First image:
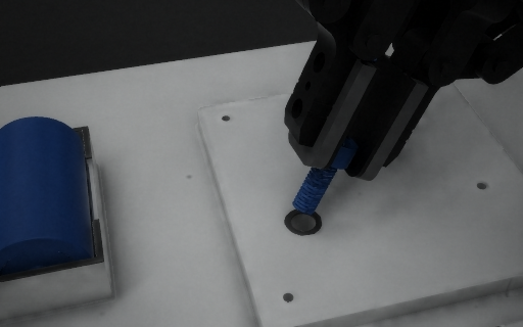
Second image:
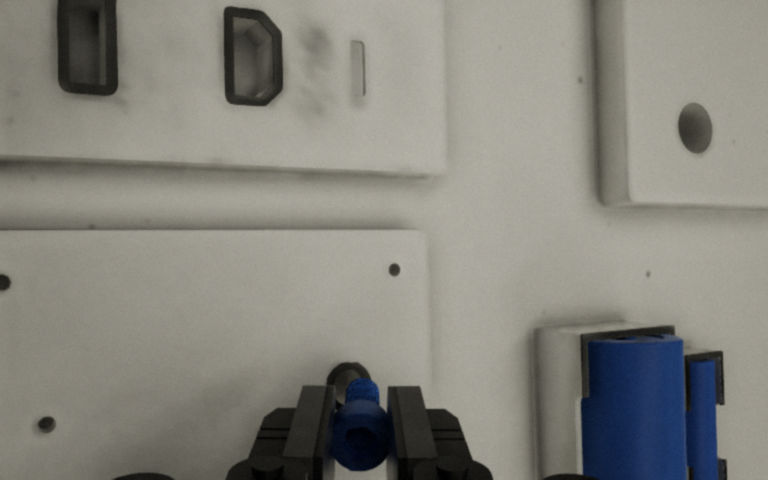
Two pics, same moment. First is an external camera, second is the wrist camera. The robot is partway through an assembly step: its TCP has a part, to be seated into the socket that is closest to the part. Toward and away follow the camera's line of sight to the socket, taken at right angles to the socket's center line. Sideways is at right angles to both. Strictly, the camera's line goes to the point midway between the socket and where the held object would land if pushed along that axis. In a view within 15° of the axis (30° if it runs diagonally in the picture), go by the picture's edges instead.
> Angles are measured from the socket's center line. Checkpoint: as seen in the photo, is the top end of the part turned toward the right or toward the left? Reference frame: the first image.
right
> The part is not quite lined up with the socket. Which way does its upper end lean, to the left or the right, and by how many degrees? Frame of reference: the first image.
To the right, 22°
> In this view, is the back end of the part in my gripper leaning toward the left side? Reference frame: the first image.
No
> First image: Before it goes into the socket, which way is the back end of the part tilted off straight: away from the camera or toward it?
The back end is tilted 20° away from the camera.
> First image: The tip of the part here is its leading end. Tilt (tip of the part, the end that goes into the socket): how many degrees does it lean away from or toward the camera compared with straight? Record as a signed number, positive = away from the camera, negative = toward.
-20°
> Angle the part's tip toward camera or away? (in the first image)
away
